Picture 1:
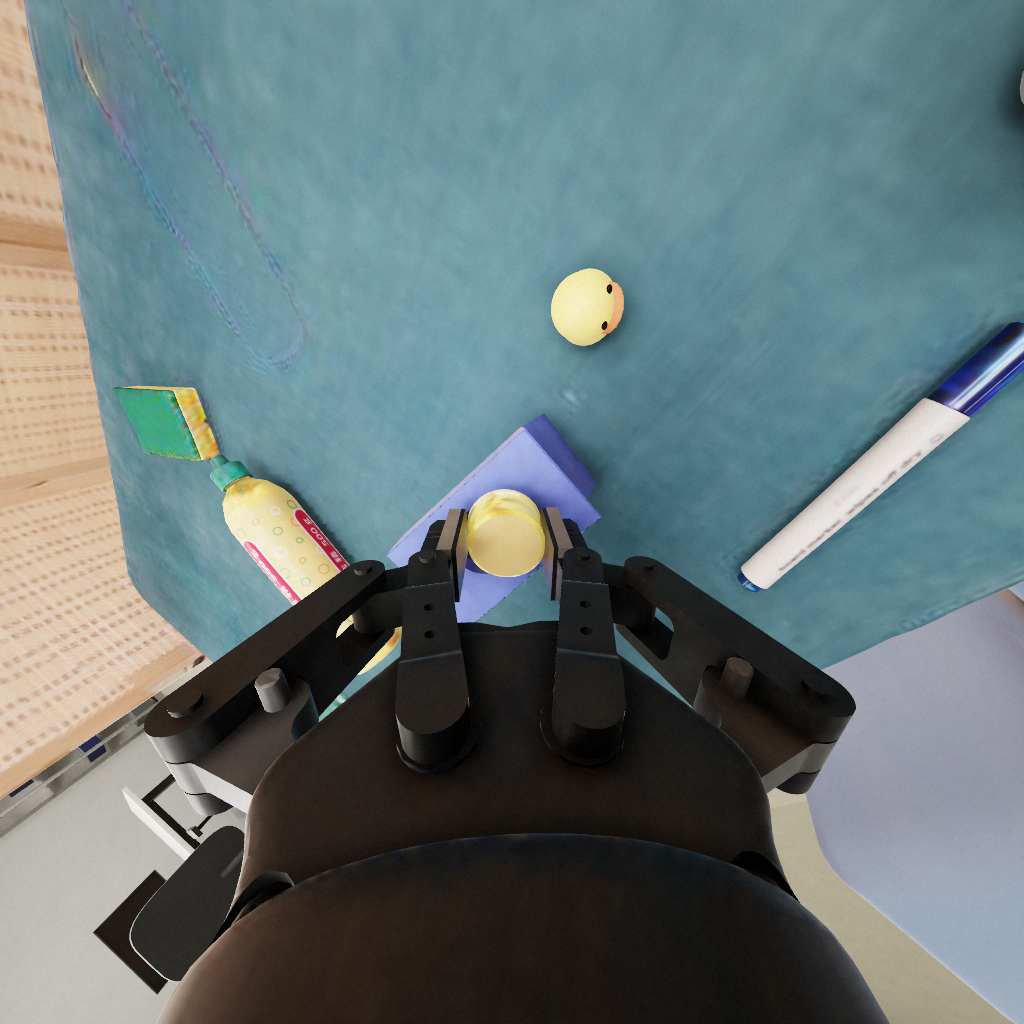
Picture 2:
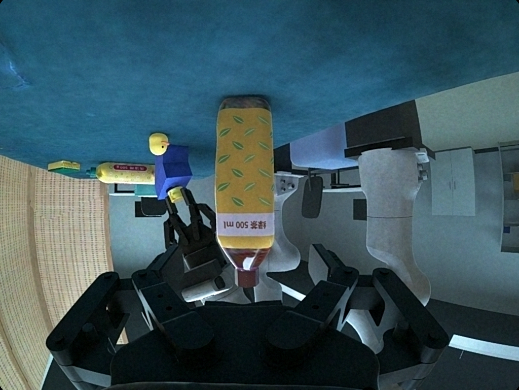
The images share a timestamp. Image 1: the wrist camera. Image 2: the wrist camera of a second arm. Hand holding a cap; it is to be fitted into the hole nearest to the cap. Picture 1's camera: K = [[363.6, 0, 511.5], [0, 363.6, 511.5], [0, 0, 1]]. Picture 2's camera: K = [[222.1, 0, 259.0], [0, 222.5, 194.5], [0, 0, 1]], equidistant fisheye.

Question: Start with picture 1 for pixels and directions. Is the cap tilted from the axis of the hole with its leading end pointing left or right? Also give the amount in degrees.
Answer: 1° left
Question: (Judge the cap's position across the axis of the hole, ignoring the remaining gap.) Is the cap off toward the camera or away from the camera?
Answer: toward the camera
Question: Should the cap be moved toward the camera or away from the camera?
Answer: away from the camera
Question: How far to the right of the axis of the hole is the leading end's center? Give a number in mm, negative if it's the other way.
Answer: +8.5
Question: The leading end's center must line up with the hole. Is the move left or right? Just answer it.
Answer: Left
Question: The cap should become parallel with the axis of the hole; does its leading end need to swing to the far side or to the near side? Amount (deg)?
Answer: 9° to the far side
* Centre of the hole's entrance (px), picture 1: (485, 541)
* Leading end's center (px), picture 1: (504, 522)
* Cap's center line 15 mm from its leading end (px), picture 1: (505, 537)
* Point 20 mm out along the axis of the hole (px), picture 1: (483, 556)
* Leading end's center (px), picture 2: (175, 190)
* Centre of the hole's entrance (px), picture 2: (173, 189)
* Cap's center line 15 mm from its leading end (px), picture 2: (177, 196)
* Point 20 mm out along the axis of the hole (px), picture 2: (175, 197)
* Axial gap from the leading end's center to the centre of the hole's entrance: 9.1 mm
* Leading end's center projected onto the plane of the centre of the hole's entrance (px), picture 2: (173, 186)
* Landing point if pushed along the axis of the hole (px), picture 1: (504, 517)
